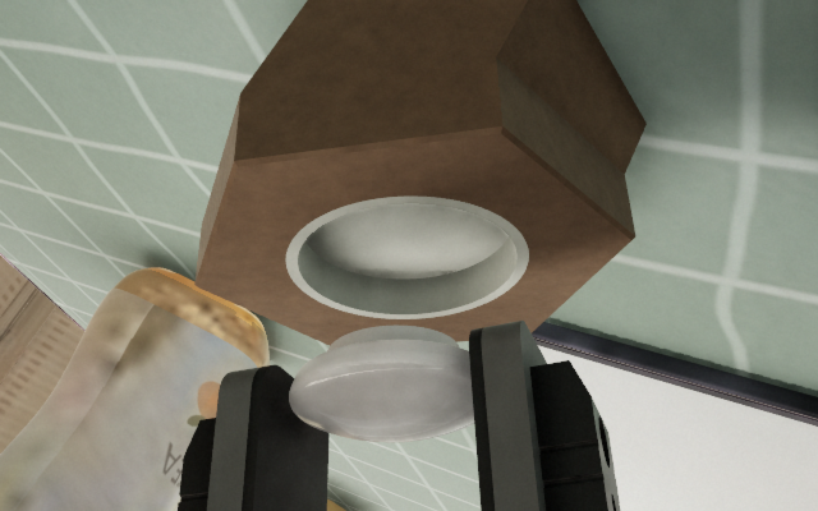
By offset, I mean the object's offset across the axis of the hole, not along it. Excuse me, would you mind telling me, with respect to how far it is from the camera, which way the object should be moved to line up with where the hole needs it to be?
Farther from the camera

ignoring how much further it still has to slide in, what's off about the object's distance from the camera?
it's too close

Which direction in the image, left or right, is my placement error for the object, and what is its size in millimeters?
Left, 2.3 mm
